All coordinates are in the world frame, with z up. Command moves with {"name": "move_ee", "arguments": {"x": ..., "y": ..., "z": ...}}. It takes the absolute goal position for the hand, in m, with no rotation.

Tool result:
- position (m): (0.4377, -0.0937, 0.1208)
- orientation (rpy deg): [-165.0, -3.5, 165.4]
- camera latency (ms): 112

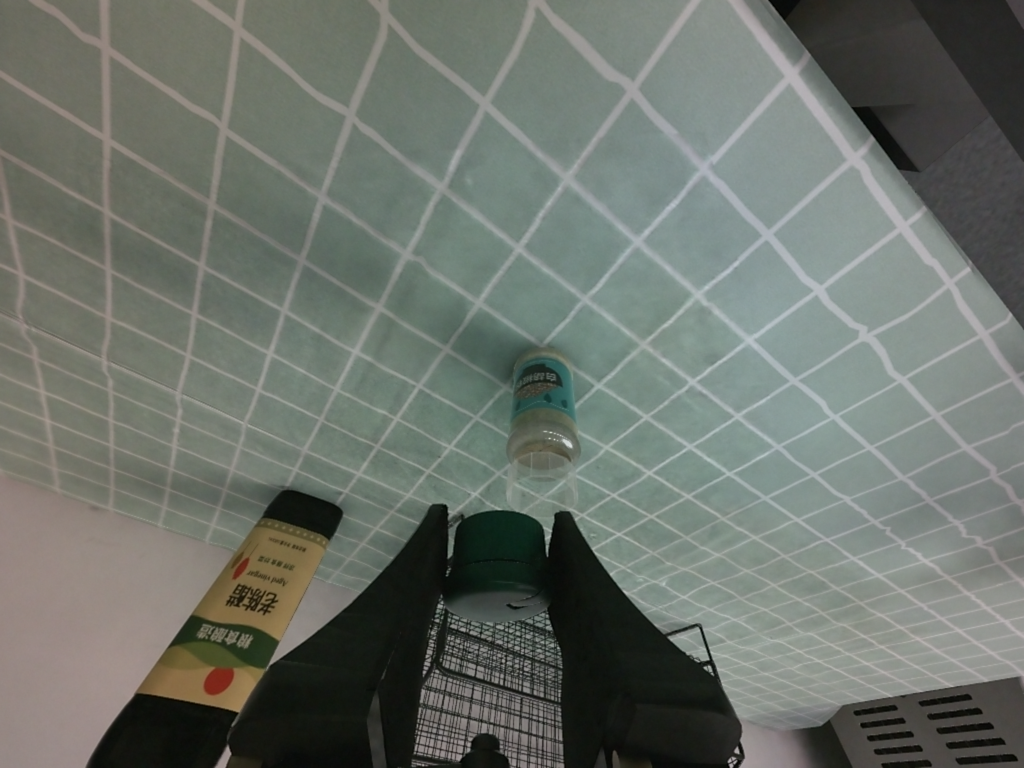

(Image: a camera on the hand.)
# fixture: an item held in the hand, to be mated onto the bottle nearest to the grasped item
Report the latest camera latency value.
112 ms
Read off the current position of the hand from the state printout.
(0.4377, -0.0937, 0.1208)
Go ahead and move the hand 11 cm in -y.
{"name": "move_ee", "arguments": {"x": 0.4377, "y": -0.2037, "z": 0.1208}}
